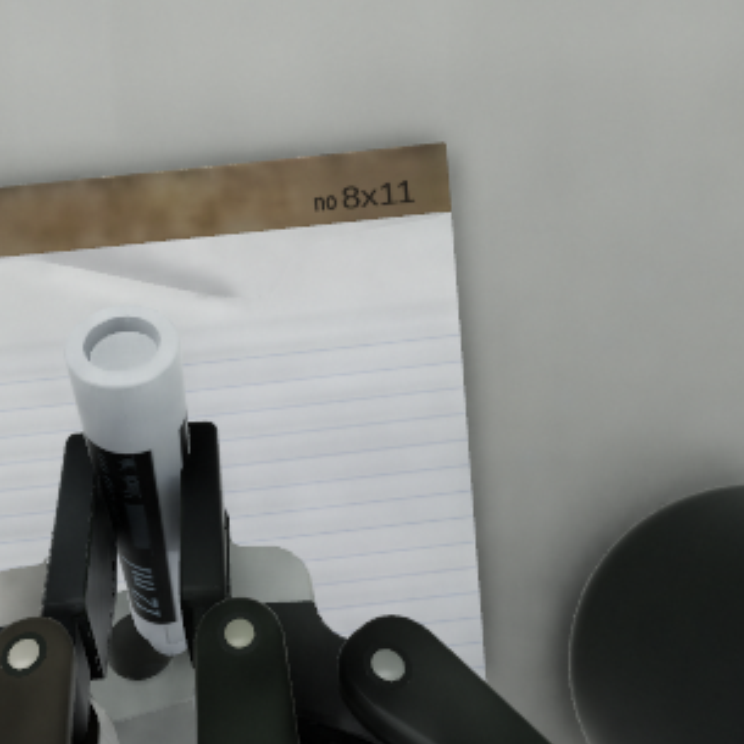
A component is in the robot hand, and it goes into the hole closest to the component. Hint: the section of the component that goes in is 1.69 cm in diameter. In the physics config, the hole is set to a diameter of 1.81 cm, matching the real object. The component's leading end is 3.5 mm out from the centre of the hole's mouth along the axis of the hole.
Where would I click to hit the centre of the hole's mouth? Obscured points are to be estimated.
(140, 644)

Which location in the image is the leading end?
(171, 630)

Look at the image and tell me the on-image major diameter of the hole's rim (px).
74

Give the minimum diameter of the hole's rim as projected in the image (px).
66

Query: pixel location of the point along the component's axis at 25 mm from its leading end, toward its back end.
(163, 584)

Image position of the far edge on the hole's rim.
(135, 612)

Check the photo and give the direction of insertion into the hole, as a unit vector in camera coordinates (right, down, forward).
[0.06, 0.82, 0.57]

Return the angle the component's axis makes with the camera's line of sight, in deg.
23

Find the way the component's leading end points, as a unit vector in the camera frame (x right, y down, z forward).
[0.04, 0.74, 0.67]

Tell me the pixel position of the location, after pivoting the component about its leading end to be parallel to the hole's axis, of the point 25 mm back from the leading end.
(161, 571)

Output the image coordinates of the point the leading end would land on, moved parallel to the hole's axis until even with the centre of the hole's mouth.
(172, 637)

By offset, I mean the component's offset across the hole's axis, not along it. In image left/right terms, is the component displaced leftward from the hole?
No

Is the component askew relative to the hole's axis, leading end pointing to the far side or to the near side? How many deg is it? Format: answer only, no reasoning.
8° to the far side

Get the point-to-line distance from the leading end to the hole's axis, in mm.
8
